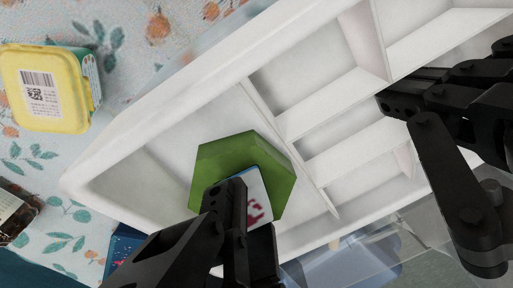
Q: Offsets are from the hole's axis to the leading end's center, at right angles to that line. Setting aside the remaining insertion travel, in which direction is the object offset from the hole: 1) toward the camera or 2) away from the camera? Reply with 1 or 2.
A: 1
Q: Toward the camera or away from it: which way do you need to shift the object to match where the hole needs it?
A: Away
